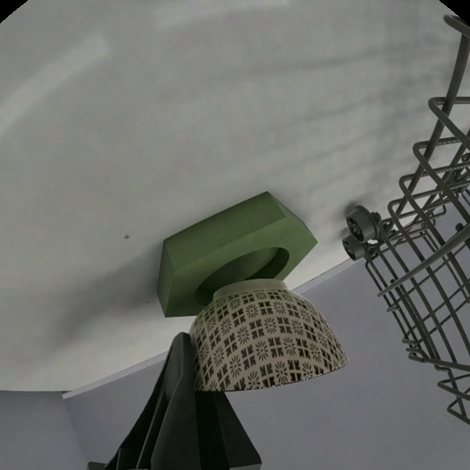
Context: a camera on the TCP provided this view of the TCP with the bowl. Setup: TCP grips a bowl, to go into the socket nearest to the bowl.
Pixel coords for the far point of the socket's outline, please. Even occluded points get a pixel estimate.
(250, 293)
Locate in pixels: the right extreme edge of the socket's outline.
(289, 256)
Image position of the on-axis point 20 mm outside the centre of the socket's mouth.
(255, 303)
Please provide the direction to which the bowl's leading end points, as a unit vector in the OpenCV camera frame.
[-0.12, -0.94, 0.33]
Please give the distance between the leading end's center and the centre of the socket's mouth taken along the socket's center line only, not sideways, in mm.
10 mm
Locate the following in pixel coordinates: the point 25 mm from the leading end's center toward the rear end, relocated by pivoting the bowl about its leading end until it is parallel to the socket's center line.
(265, 321)
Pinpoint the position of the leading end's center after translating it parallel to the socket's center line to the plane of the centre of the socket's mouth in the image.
(244, 279)
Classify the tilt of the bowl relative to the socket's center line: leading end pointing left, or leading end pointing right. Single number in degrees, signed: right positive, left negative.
18
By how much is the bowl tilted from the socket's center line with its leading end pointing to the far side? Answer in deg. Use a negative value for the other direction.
-1
